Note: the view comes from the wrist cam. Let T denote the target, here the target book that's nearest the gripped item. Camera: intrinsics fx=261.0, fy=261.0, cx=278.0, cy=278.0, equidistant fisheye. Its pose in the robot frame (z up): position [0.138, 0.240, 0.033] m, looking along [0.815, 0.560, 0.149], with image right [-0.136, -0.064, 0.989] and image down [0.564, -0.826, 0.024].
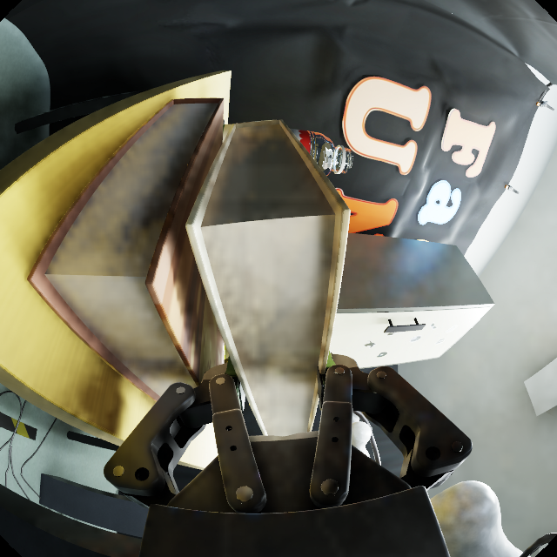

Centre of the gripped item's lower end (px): x=248, y=304
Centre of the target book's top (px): x=216, y=300
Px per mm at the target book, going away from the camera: 0.1
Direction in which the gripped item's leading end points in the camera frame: [-0.99, 0.10, -0.03]
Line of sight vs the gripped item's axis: 85 deg
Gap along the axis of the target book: 26.0 mm
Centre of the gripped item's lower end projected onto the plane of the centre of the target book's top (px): x=214, y=303
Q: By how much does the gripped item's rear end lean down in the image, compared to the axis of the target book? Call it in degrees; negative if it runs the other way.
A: -6
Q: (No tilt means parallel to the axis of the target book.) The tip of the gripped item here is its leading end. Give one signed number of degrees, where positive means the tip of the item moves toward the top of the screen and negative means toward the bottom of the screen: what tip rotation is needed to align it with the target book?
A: 6
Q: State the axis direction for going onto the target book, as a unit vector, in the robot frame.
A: [0.00, 0.00, -1.00]
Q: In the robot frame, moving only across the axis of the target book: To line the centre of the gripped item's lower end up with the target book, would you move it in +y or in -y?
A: +y
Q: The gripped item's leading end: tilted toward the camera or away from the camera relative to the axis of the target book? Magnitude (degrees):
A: 7 deg away
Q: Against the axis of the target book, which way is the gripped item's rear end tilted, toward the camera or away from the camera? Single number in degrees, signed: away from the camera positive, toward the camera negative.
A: -7
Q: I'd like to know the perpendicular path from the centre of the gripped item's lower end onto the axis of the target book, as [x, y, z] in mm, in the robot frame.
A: [9.4, 7.8, 0.0]
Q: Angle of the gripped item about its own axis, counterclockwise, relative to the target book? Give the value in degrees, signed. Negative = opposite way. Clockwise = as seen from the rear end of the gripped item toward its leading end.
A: -10
